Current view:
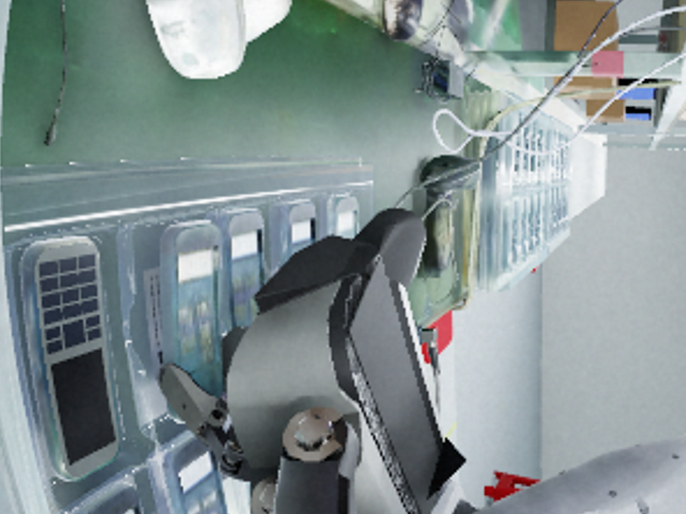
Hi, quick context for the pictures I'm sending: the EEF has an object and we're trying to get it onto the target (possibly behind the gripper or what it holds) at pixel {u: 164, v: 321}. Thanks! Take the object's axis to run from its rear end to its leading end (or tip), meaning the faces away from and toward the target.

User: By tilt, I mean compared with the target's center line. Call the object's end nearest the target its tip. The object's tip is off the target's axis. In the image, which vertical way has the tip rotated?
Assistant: Up
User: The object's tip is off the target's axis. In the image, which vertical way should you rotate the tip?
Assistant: Down
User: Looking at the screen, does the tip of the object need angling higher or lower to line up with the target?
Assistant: Lower
